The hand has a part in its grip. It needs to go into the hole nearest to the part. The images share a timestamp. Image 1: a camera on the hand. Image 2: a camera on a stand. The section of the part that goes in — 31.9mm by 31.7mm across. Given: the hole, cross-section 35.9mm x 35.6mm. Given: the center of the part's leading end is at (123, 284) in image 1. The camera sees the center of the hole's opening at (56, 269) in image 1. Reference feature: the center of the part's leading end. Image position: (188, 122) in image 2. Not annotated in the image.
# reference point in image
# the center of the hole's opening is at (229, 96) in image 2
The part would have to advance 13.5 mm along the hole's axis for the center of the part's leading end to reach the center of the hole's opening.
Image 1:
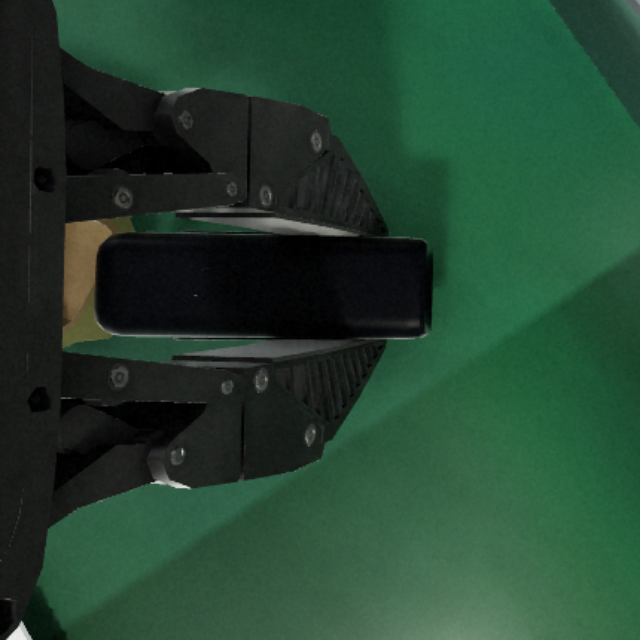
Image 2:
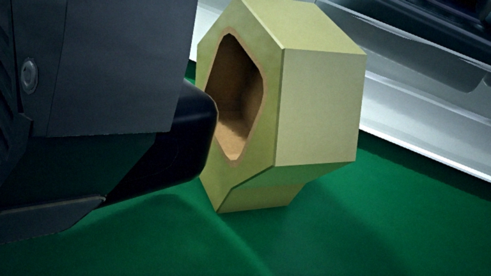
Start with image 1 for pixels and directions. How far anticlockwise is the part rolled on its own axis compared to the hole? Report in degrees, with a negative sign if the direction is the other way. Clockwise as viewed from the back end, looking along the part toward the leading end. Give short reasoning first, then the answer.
Across its leading end, its midline runs from (121, 329) to (125, 240)
Matched to the hole, that would run from (116, 328) to (130, 241)
So it's rolled about 9° anticlockwise
Answer: 9

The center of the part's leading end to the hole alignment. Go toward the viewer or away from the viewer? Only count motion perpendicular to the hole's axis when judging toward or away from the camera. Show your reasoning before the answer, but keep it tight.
Image 1: leading end at (123, 284), hole at (56, 269)
Image 2: leading end at (188, 122), hole at (229, 96)
Let g be the gap along the axis, d the offset away from image 1's camera, and s the offset downward in image 1
s ≈ -1.9 mm
In image 1 it looks 16.5 mm out along the axis: 0.82 g + 0.57 d = 16.5
In image 2 it looks 8.8 mm across the axis (down is positive): 0.8 d - 0.6 s = 8.8
Solving: g = 13.5 mm, d = 9.6 mm
Answer: toward

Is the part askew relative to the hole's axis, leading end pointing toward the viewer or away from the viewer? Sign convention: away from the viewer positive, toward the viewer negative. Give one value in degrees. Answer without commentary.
5

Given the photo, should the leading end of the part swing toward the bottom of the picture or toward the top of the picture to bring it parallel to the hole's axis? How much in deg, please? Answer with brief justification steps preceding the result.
Leading end at (123, 284)
50 mm back along its center line: (286, 287)
If it were straight, that would be at (278, 335)
The difference has a component of 47.6 px toward the top of the picture
At about 3.19 px/mm, that's 47.6 / 3.19 = 14.9 mm
Its back end leans asin(14.9 / 50) = 17° that way, so its leading end points toward the bottom of the picture
Answer: up, 17°
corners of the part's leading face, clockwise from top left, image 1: (92, 234), (154, 245), (150, 328), (87, 330)
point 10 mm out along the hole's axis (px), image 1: (89, 280)
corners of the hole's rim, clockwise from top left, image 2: (225, 24), (269, 83), (234, 170), (199, 106)
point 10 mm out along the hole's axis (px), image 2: (203, 96)
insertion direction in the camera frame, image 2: [0.87, -0.03, 0.50]
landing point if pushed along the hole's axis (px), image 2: (223, 121)
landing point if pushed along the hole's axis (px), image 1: (80, 270)
